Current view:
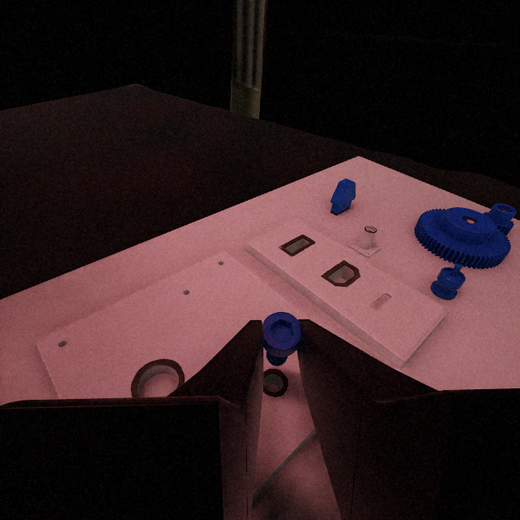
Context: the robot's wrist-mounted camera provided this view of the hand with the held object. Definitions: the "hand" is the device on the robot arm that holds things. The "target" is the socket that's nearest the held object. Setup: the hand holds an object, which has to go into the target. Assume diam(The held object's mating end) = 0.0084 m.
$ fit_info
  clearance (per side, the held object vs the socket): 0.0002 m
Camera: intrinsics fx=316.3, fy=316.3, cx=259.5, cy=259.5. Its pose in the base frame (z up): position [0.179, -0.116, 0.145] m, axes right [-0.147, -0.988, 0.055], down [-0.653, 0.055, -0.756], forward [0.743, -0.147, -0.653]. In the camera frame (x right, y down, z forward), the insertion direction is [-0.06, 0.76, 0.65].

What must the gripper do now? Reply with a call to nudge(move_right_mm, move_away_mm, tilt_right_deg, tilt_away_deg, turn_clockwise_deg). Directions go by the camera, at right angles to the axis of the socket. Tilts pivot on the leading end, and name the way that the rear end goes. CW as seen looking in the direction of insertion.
nudge(0.5, -0.5, -1, 17, 0)
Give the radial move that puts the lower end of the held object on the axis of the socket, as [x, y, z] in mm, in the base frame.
[-0.6, -0.4, 0.0]
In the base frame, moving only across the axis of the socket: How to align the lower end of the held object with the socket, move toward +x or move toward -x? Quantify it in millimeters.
-x, 0.6 mm
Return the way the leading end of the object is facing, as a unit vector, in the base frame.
[0.28, -0.08, -0.96]
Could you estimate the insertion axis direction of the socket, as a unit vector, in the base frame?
[0.00, 0.00, -1.00]
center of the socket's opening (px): (273, 382)
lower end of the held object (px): (276, 355)
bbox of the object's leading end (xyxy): [266, 345, 287, 366]
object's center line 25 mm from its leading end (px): (281, 333)
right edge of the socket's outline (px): (283, 384)
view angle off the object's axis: 16.1°
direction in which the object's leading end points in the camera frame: [-0.02, 0.54, 0.84]
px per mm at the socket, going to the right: 2.3
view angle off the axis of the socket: 28.6°
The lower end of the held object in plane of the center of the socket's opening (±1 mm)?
no
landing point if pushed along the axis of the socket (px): (272, 381)
